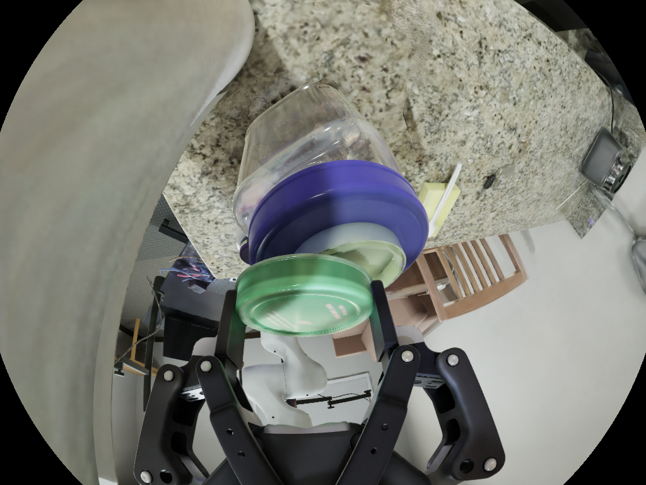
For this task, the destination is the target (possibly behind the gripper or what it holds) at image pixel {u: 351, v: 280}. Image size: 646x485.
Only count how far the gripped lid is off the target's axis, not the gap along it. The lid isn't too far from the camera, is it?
No, it isn't.
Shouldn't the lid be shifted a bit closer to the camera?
No
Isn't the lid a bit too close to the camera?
Yes
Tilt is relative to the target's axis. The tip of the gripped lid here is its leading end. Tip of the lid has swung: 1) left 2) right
2
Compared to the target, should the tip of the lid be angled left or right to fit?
Left.
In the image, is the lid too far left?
Yes
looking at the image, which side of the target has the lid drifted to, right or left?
left
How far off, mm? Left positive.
26.9 mm
